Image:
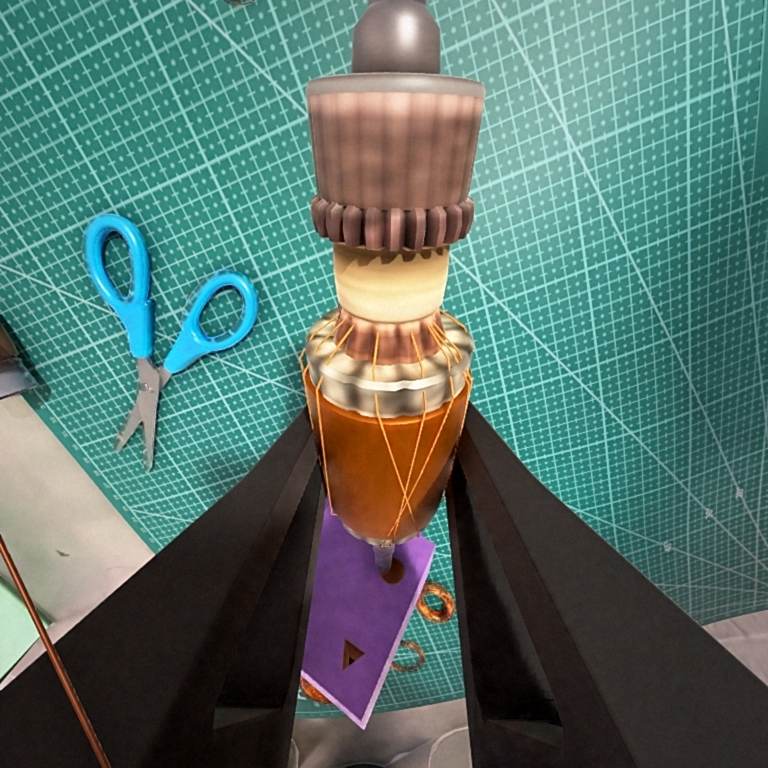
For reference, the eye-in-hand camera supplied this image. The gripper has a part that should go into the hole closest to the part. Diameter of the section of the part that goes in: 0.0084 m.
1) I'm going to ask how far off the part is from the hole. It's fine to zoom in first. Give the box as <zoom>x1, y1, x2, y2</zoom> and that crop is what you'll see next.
<zoom>340, 490, 440, 590</zoom>
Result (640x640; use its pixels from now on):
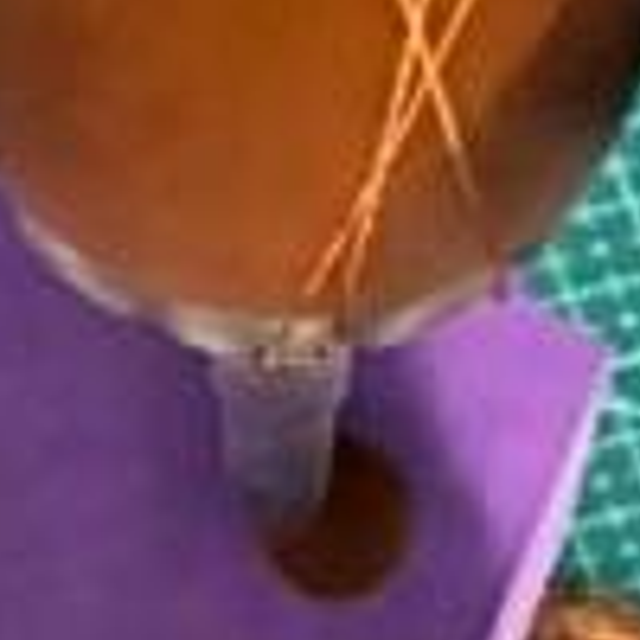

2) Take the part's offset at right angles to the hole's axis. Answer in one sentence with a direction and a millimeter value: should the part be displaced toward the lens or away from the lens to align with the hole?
It should be displaced 2 mm toward the lens.

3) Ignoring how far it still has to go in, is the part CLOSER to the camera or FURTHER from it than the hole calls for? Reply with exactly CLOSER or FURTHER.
FURTHER

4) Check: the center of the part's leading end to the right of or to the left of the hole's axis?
left

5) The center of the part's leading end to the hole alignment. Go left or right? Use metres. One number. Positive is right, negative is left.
0.004

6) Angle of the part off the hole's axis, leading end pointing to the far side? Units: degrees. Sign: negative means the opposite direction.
1

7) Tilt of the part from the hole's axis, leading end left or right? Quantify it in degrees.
0°

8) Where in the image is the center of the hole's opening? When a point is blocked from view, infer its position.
[333, 514]

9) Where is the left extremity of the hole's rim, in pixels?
[260, 508]

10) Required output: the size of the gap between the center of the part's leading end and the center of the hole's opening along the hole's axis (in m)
0.001

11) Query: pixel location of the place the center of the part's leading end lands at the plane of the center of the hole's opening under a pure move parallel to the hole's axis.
[277, 481]

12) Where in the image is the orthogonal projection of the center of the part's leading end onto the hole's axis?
[334, 511]
